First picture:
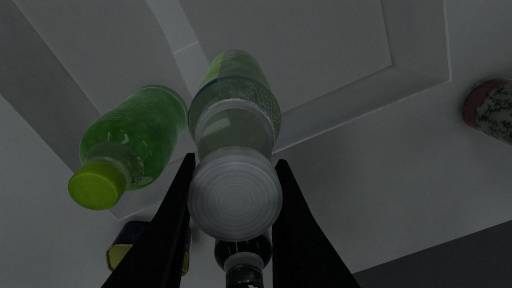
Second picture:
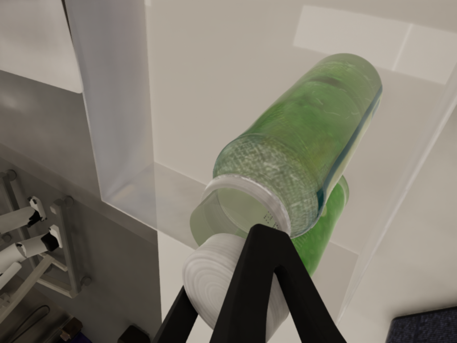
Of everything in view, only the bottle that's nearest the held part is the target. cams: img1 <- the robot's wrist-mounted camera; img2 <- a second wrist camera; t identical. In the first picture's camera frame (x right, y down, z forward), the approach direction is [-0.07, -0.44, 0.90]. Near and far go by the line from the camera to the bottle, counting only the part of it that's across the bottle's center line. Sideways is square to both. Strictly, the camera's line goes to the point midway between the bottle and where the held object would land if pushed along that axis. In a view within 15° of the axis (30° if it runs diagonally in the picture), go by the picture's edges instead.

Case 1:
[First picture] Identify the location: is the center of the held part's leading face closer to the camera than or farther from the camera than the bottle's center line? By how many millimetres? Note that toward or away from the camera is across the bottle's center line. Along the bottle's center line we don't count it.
14 mm farther
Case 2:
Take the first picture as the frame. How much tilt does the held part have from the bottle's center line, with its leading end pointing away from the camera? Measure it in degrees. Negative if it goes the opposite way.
9
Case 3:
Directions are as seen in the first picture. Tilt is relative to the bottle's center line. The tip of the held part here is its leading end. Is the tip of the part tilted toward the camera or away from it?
away
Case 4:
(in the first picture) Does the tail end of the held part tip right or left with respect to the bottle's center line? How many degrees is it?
1 degree right
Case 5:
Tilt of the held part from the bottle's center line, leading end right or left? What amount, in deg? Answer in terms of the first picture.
1 degree left
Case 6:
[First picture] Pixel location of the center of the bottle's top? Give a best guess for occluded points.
(235, 152)
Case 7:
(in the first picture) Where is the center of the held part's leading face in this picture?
(235, 187)
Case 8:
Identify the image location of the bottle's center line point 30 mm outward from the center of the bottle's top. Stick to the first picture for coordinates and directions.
(235, 191)
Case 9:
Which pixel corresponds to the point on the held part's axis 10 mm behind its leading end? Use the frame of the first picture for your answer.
(235, 198)
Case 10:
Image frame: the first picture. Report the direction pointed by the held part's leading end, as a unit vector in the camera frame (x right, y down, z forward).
[-0.09, -0.29, 0.95]
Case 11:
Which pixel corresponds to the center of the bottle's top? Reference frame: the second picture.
(225, 240)
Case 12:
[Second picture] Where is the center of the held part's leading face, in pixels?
(242, 280)
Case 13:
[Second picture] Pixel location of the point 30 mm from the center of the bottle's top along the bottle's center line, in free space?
(179, 298)
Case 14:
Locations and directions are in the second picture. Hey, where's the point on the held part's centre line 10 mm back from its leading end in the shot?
(226, 297)
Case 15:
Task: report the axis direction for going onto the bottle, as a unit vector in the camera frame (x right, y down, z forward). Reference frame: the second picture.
[0.50, -0.50, 0.70]
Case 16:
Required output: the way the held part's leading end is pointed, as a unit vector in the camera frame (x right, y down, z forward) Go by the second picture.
[0.61, -0.38, 0.70]
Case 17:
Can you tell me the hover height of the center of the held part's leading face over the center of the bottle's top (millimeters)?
8
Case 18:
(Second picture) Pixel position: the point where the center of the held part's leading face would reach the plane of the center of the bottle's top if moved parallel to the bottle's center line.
(252, 265)
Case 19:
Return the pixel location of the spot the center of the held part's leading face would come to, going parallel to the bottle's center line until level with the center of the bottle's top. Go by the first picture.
(235, 178)
